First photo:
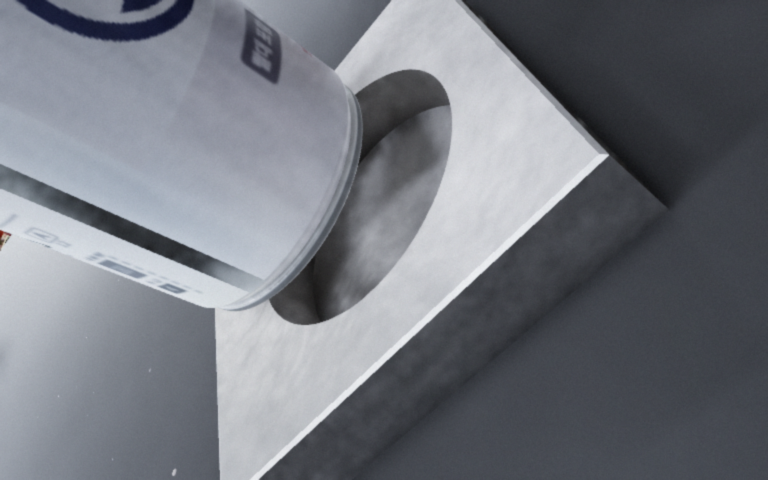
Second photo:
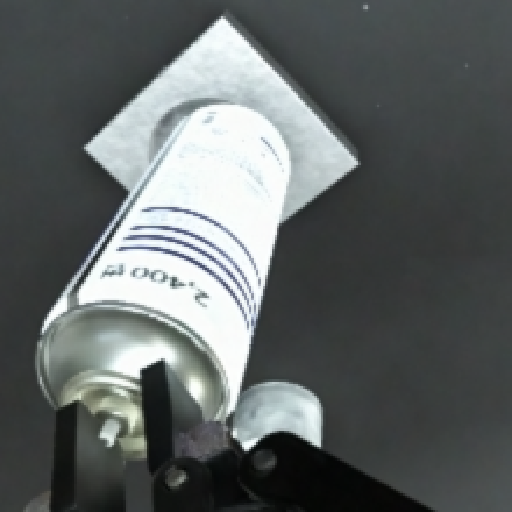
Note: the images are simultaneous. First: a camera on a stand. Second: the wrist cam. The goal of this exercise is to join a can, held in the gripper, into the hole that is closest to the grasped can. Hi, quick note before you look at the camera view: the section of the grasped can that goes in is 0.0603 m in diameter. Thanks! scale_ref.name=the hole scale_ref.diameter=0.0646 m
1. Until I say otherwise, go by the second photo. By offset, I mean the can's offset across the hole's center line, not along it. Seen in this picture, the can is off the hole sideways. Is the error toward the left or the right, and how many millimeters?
Toward the right, 9 mm

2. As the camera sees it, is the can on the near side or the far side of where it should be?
the near side

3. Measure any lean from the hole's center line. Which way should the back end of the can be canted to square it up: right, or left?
It should be canted right.

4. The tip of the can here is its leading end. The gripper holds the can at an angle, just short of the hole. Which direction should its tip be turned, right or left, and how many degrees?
Left, 4 degrees
